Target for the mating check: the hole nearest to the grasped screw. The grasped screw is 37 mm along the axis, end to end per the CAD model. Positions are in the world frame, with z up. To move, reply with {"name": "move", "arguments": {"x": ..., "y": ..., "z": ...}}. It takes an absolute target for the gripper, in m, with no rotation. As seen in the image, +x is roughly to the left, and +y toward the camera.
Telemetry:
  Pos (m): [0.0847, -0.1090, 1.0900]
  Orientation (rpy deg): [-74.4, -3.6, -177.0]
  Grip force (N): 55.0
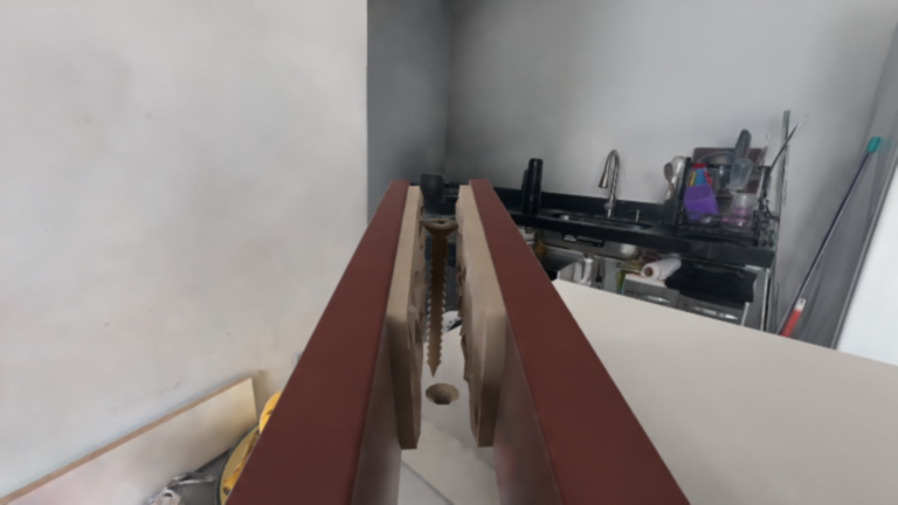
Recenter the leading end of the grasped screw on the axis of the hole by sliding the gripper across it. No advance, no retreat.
{"name": "move", "arguments": {"x": 0.0823, "y": -0.1074, "z": 1.0900}}
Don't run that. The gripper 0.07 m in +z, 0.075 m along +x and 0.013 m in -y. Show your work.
Now at [0.0847, -0.1090, 1.0900]
Move by [0.0750, -0.0130, 0.0700]
x: 0.0847 + 0.0750 = 0.1597
y: -0.1090 - 0.0130 = -0.1220
z: 1.0900 + 0.0700 = 1.1600
Answer: {"name": "move", "arguments": {"x": 0.1597, "y": -0.1220, "z": 1.1600}}
